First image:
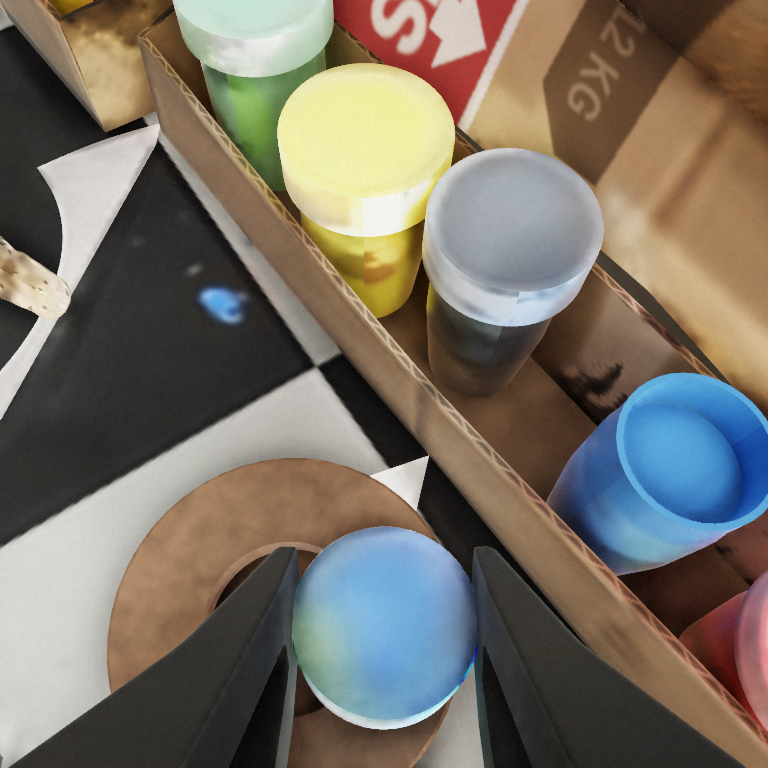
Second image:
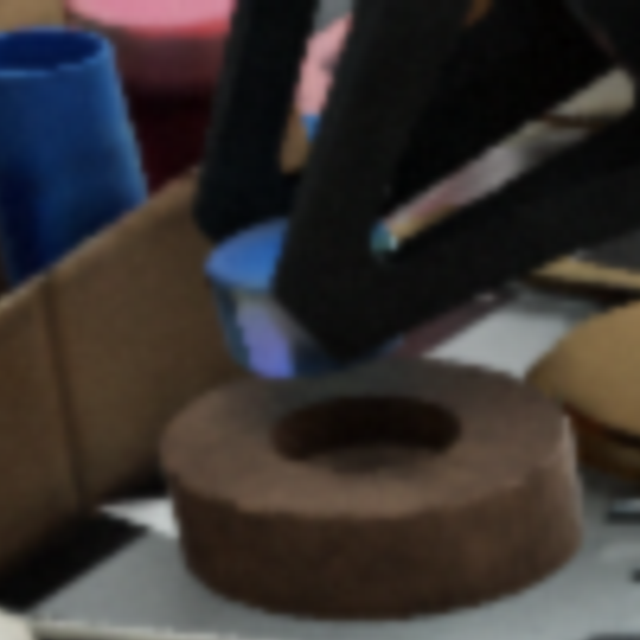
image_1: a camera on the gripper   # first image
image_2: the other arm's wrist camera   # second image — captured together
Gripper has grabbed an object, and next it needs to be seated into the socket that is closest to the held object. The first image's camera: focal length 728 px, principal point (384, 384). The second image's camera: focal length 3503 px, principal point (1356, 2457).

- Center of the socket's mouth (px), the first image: (286, 625)
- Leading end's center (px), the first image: (383, 633)
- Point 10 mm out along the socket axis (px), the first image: (280, 619)
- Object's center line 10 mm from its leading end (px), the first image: (385, 619)
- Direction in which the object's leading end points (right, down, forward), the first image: [-0.03, 0.50, 0.87]
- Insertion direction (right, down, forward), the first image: [-0.02, 0.41, 0.91]
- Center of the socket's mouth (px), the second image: (365, 432)
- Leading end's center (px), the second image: (322, 335)
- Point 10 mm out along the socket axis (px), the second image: (352, 360)
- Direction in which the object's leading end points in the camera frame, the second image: [0.07, 0.60, 0.80]
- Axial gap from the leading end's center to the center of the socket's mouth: 8 mm
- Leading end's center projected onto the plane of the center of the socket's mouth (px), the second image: (333, 393)
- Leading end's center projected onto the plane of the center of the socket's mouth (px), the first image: (382, 637)
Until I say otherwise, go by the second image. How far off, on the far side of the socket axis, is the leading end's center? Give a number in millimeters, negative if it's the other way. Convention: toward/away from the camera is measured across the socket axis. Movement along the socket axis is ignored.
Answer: 16
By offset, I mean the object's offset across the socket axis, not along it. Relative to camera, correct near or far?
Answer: Near
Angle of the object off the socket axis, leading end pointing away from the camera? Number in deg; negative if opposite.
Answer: 2
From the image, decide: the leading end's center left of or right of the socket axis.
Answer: Left
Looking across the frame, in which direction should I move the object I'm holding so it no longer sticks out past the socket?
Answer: To the right.
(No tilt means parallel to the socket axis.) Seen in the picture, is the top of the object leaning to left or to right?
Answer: left
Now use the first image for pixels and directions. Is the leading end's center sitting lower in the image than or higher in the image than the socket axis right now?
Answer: Lower
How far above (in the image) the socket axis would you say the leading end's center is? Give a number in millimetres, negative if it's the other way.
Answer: -2
